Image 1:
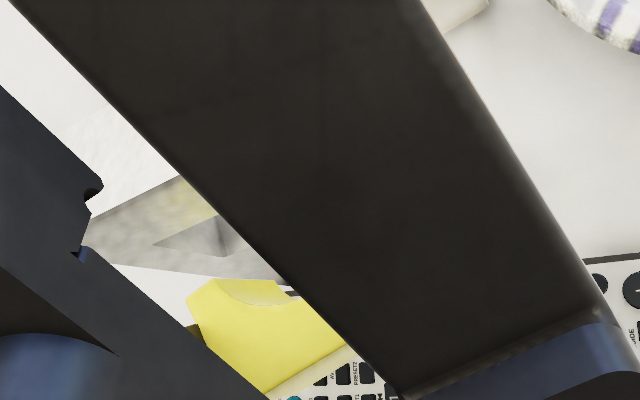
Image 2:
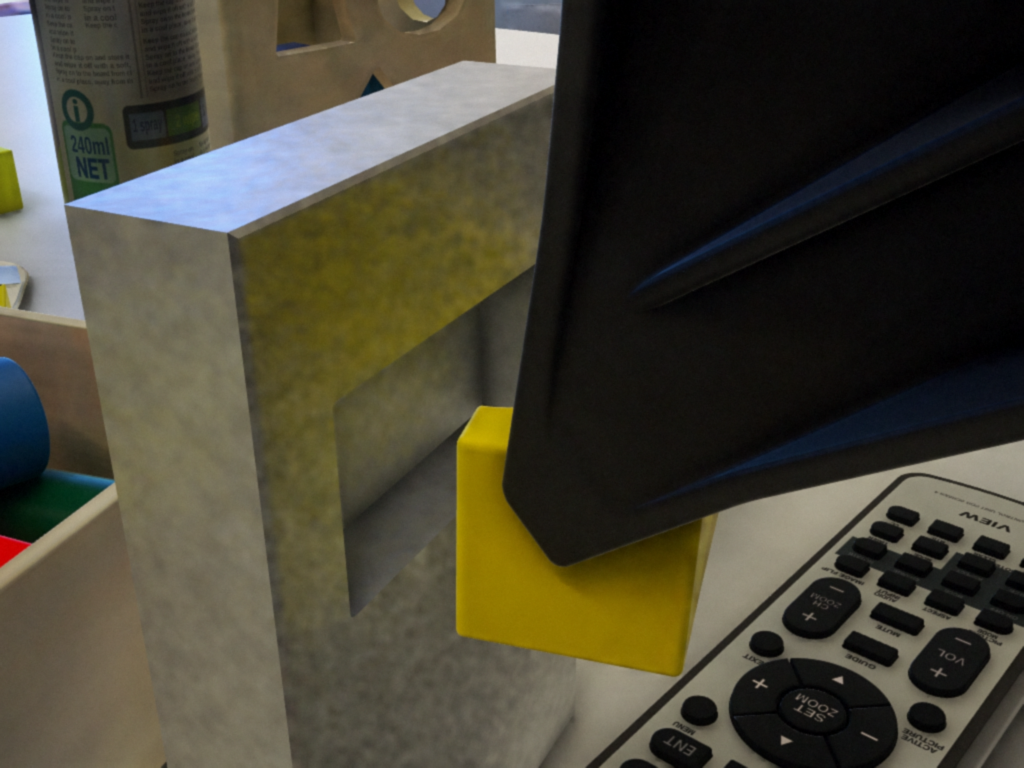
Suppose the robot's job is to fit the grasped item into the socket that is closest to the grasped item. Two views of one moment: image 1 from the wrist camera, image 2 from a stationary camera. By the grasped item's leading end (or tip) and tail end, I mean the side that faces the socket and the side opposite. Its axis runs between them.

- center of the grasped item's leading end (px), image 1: [305, 237]
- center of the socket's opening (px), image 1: [287, 208]
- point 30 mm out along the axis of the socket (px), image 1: [320, 325]
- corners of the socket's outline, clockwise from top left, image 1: [150, 245], [373, 142], [419, 173], [223, 257]
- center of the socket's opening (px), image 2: [461, 415]
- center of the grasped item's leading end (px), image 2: [517, 429]
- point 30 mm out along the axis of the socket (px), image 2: [655, 459]
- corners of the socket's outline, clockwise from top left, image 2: [332, 404], [551, 248], [550, 422], [350, 620]
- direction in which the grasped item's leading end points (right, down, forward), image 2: [-0.96, -0.15, 0.23]
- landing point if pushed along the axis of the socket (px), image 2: [467, 417]
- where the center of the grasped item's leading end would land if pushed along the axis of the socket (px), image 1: [296, 206]
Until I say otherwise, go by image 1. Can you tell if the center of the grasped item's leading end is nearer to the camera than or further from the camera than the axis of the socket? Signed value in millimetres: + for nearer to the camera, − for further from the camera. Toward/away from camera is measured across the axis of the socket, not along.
-0.4
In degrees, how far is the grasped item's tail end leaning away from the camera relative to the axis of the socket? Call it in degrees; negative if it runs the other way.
-2
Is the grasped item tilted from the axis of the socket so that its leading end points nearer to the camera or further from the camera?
further
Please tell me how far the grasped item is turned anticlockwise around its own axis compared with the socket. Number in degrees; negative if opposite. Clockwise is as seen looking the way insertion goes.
1
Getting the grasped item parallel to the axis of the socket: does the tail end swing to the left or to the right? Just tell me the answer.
left
